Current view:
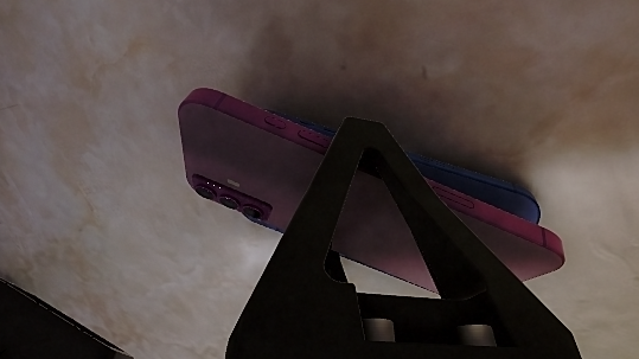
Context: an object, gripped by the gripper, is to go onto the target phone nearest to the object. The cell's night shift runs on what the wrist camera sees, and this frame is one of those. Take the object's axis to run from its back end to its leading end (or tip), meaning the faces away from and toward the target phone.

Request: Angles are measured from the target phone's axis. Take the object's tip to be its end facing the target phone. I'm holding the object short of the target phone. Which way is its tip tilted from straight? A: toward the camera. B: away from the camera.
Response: A

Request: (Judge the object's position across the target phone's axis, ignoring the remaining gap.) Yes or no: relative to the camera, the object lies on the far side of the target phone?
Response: No

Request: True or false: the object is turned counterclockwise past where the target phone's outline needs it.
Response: False

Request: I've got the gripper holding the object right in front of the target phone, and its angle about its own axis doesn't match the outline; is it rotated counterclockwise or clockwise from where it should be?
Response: It's rotated 13° clockwise from where it should be.
